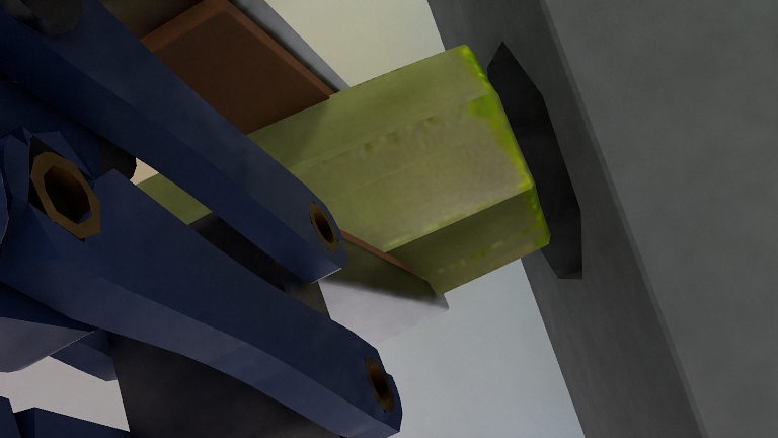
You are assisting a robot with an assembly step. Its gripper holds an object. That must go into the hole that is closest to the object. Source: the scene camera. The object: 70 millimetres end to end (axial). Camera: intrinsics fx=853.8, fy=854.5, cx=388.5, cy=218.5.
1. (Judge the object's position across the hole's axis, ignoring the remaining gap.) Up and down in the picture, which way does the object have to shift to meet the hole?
Down
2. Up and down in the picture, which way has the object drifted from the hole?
Up
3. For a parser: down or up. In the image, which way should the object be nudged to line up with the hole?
down
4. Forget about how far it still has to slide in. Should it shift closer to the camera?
No
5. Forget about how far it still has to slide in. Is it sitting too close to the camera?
Yes
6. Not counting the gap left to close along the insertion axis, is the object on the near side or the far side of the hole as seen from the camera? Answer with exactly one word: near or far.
near
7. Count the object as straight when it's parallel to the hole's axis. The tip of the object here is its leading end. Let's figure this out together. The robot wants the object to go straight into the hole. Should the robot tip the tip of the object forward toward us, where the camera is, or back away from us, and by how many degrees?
Back away from us, 8 degrees.
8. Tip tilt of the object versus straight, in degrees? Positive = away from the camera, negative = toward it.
-8°
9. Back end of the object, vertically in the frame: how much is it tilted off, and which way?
4°, down
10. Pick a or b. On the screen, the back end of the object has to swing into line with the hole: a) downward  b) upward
b
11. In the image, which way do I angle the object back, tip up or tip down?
Tip down
